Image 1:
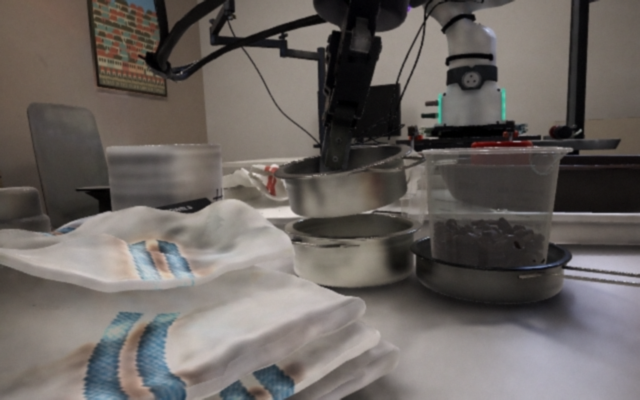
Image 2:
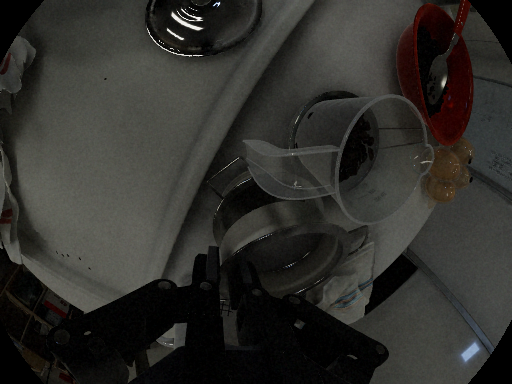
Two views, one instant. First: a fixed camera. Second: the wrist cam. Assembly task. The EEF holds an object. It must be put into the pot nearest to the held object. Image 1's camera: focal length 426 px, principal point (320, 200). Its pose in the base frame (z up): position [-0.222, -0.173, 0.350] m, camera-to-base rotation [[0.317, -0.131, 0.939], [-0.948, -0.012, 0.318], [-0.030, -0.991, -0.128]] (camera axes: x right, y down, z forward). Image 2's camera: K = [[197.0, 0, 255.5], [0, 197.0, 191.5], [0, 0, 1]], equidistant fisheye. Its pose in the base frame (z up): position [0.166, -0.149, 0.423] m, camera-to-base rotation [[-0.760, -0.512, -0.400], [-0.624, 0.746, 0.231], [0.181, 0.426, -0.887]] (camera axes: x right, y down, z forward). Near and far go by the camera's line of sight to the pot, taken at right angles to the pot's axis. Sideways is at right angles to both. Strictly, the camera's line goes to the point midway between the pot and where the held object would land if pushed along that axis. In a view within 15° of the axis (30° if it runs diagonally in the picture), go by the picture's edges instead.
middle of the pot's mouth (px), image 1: (352, 223)
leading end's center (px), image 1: (348, 199)
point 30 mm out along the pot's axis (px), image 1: (351, 182)
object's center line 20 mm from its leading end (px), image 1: (344, 172)
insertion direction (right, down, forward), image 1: [0.03, 0.99, 0.13]
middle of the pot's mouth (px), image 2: (271, 227)
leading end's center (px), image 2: (275, 242)
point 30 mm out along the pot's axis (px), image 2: (282, 251)
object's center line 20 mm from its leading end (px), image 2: (283, 263)
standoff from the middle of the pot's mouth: 17.4 mm
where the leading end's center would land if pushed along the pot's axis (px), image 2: (269, 229)
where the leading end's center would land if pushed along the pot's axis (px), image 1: (349, 223)

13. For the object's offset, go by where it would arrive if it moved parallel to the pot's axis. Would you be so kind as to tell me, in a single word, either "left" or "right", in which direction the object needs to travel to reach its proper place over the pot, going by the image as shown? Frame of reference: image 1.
right

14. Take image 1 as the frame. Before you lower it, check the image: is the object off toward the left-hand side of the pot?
Yes

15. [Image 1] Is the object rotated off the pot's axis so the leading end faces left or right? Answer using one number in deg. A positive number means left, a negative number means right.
-9

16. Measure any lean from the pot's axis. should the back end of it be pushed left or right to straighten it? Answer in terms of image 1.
right

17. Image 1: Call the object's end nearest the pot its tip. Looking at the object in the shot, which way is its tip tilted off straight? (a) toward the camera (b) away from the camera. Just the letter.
b

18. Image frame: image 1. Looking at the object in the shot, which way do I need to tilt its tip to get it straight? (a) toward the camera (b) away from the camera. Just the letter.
a
